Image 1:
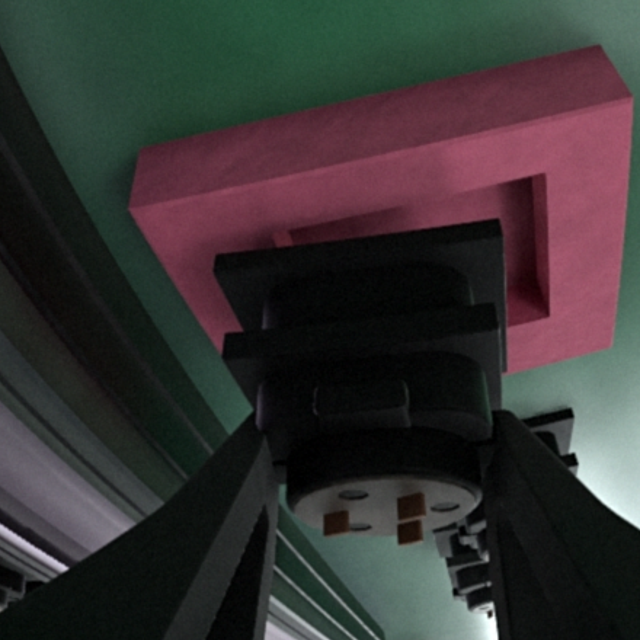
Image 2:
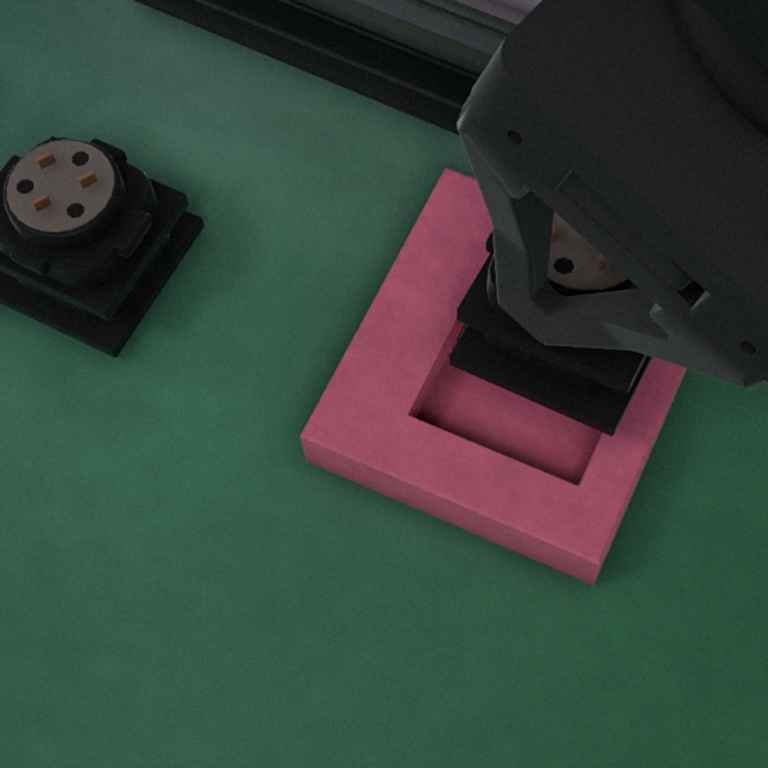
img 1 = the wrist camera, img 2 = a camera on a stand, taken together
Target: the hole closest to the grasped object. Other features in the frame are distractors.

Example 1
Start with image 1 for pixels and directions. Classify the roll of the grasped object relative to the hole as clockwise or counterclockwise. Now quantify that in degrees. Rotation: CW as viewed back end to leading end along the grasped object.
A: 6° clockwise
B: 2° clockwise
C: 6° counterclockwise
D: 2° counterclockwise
B
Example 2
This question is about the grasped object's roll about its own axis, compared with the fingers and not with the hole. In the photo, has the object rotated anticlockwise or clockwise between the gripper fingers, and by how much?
It has rotated 9° anticlockwise between the fingers.
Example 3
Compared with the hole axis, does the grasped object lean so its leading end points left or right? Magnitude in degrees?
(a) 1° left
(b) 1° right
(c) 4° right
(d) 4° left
c
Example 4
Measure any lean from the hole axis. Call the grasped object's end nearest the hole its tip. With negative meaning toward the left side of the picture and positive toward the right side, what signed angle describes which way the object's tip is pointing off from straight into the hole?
+4°
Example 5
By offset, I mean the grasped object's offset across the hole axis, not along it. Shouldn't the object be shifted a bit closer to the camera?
No
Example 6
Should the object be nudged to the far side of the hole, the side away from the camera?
Yes
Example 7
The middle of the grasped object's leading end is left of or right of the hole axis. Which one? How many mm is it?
10 mm left
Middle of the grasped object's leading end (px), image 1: (374, 313)
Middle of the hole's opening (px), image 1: (427, 282)
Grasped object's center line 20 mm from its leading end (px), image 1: (380, 417)
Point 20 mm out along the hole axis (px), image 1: (446, 374)
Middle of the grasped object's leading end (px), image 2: (569, 327)
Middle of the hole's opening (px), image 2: (530, 368)
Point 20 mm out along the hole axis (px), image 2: (534, 329)
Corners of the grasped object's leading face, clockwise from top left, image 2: (529, 225), (687, 290), (612, 437), (447, 364)
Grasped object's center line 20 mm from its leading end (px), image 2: (577, 279)
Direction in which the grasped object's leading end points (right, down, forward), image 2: [0.02, 0.49, 0.87]
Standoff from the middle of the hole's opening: 8 mm
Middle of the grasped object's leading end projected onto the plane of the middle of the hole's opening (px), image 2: (566, 342)
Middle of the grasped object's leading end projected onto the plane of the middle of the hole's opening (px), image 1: (369, 276)
